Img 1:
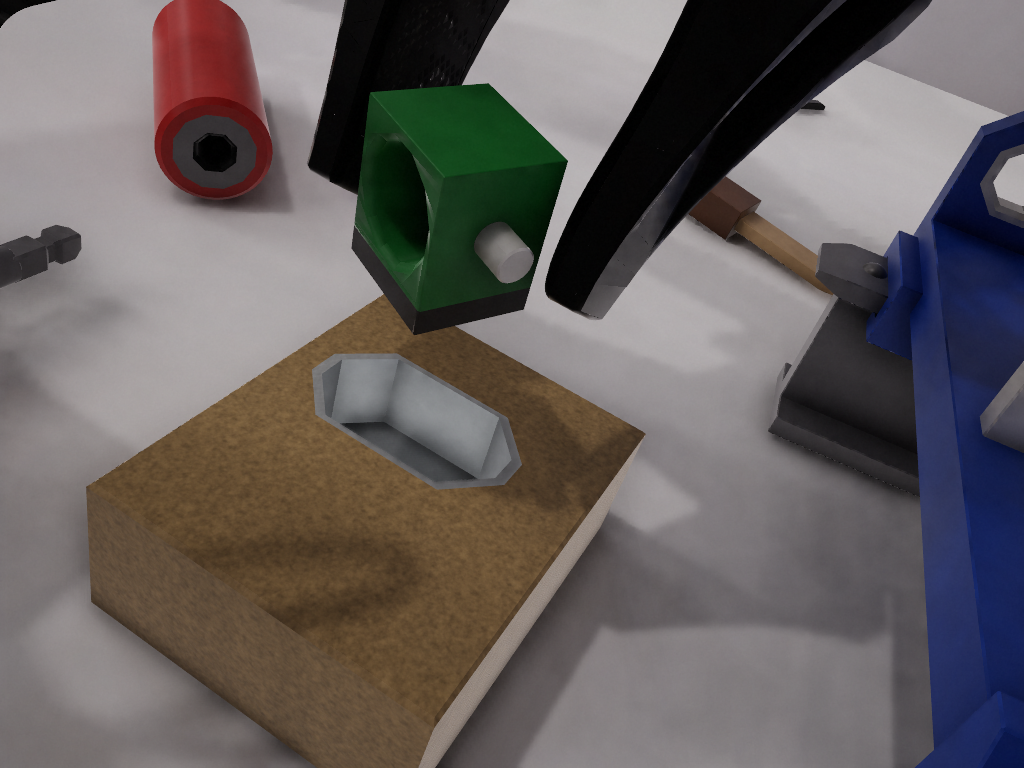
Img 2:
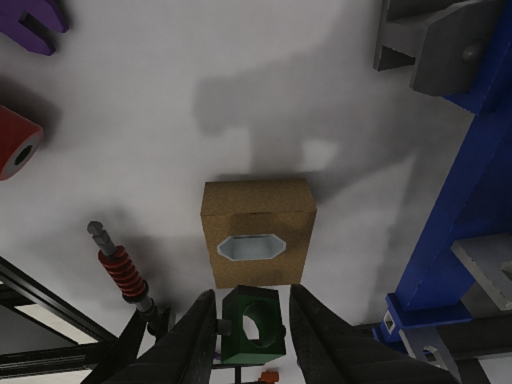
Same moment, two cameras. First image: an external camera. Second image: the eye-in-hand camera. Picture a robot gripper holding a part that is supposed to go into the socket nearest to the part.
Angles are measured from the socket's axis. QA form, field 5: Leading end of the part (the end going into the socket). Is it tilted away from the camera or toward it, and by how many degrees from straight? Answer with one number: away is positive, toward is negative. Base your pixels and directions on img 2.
-5.4°
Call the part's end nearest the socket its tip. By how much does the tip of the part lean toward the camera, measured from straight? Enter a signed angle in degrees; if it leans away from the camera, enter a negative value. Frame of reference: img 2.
5.4°
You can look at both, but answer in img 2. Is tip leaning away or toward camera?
toward
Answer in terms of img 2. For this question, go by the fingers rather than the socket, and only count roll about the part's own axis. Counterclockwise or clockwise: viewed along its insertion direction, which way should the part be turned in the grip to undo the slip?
It should be turned counterclockwise in the grip.
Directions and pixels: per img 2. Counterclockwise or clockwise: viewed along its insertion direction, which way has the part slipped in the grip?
It has slipped clockwise in the grip.
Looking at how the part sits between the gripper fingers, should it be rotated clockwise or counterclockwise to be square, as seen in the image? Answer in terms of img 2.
Counterclockwise
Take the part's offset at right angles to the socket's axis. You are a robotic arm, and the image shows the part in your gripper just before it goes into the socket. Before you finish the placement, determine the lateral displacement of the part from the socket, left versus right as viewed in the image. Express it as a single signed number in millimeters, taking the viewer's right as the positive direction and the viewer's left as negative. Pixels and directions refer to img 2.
-2.4 mm
